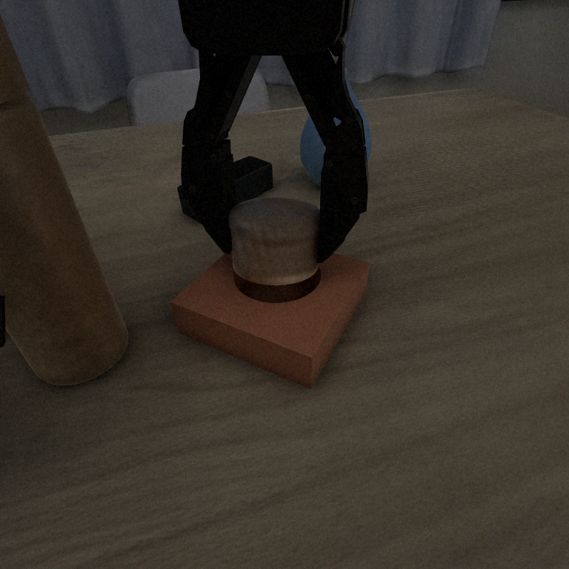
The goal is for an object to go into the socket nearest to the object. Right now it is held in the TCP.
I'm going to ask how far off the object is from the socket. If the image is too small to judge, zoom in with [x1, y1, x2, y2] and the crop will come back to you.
[200, 160, 380, 340]
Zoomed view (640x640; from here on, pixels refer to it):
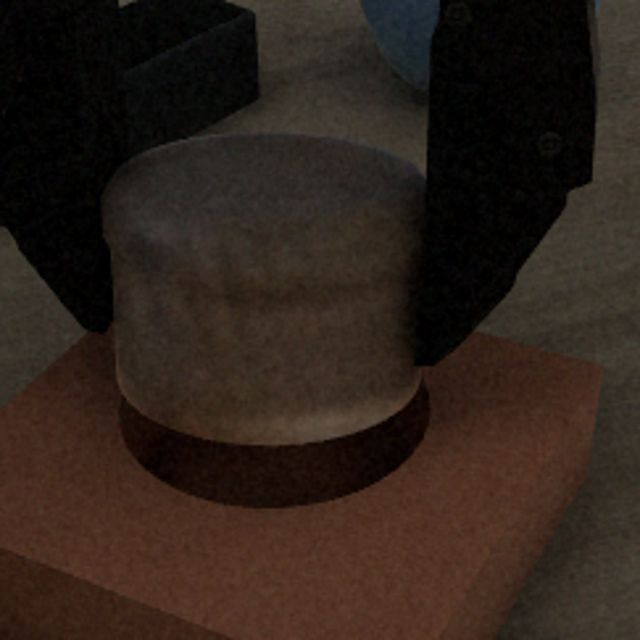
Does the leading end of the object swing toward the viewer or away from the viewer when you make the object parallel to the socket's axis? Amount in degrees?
Away, 9°
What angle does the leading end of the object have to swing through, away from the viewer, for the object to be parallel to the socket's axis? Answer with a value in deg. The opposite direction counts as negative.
9
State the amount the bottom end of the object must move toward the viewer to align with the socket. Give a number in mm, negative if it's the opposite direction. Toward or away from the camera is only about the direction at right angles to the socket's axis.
1
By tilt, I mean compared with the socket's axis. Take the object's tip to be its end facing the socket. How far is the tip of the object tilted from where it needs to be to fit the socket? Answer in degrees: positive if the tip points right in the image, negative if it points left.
-2°
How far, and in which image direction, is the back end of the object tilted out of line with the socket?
2° to the right
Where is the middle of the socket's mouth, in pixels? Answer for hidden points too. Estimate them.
(274, 403)
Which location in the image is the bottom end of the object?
(269, 372)
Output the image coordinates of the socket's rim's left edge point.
(118, 410)
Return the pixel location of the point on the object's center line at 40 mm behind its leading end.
(268, 192)
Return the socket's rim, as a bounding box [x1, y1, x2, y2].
[119, 316, 430, 508]
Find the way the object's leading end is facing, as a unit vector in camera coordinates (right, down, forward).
[-0.01, 0.86, 0.51]
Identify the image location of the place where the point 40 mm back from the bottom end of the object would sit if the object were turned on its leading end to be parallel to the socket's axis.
(262, 206)
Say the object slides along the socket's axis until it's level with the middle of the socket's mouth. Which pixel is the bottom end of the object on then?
(270, 400)
